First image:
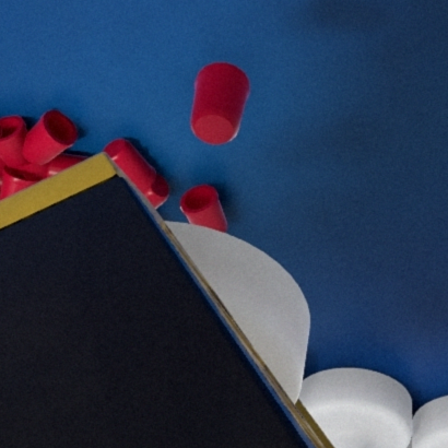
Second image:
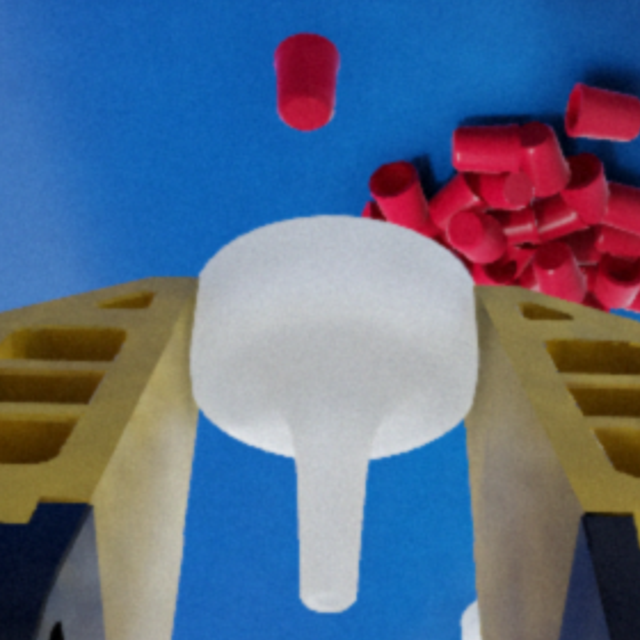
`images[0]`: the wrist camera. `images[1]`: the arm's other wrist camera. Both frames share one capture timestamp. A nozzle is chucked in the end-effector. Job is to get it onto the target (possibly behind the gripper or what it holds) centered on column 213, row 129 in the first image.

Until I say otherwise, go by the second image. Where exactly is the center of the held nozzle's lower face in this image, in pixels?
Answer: x=336, y=306
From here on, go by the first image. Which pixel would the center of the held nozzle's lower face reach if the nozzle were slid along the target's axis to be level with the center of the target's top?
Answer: x=214, y=152
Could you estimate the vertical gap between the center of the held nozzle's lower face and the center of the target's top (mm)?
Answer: 29.1 mm
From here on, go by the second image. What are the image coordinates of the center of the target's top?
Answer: x=305, y=114
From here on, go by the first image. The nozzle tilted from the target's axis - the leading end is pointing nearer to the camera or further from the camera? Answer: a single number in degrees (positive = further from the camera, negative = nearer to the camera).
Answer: -1
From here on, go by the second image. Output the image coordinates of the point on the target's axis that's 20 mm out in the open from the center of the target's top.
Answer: x=302, y=233
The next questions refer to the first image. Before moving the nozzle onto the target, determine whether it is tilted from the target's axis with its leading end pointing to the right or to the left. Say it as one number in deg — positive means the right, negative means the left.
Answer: 3
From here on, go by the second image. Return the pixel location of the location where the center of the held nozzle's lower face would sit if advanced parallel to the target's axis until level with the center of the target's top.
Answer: x=337, y=126
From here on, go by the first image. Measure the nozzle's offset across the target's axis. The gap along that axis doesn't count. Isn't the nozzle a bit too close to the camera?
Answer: No
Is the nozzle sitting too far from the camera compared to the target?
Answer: Yes
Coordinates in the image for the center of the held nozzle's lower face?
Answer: x=184, y=306
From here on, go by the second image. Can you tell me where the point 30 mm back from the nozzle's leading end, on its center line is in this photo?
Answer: x=329, y=547
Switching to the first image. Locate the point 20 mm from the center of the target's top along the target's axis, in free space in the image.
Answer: x=193, y=230
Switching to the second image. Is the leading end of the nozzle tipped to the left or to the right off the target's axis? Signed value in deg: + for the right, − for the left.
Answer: 1
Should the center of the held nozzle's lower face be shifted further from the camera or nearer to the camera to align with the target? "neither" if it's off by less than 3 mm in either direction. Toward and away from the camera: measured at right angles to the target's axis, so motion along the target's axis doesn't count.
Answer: neither
